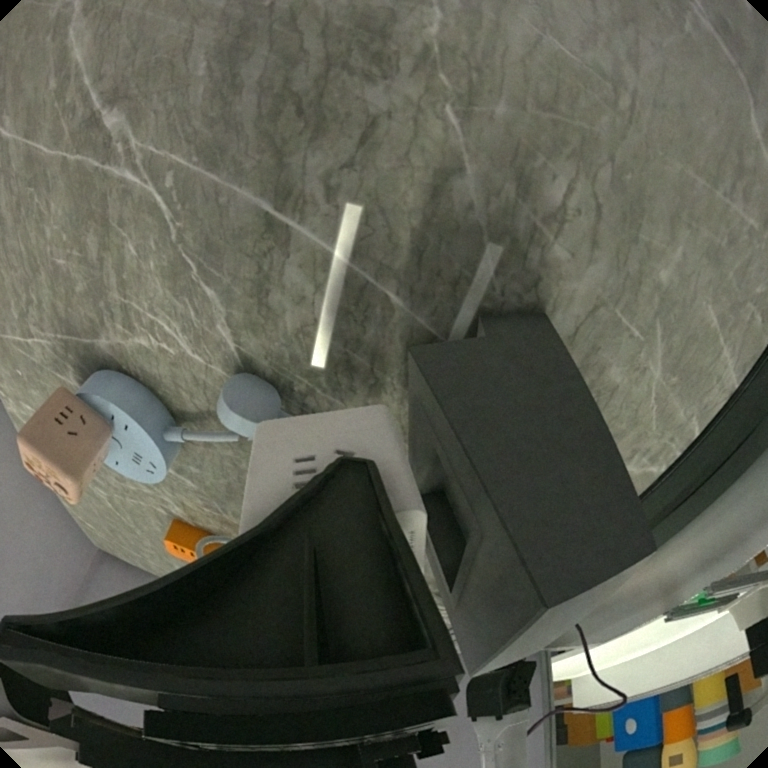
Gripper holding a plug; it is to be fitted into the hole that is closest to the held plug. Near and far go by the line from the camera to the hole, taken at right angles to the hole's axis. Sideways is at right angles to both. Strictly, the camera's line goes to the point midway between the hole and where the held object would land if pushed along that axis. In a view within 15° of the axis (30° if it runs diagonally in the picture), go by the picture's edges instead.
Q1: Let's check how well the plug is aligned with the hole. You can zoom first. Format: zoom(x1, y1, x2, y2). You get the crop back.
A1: zoom(210, 310, 580, 680)
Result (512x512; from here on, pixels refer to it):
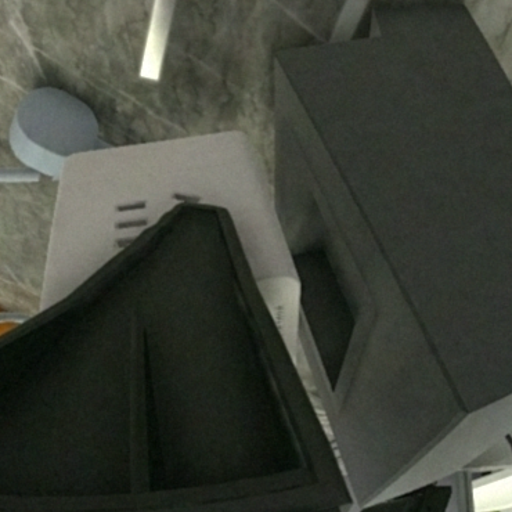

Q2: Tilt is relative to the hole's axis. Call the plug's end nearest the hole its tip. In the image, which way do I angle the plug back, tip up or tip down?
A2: Tip up

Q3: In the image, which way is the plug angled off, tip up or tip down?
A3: Tip down

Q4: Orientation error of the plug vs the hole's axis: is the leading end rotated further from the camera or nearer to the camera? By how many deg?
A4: nearer, 1 degree

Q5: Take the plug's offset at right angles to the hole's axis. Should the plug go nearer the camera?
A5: No

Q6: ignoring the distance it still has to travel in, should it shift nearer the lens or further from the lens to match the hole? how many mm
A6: further from the lens, 4.9 mm

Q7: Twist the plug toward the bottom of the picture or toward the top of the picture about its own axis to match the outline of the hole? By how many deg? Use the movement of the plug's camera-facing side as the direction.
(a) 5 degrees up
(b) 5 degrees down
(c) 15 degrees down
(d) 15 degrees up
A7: b
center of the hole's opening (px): (312, 274)
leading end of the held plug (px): (273, 261)
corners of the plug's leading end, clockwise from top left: (250, 131), (301, 276), (295, 386), (257, 251)
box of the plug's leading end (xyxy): [250, 131, 301, 386]
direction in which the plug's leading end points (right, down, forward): [0.98, -0.14, 0.12]
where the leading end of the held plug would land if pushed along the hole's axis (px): (311, 252)
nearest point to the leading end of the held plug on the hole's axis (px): (275, 283)
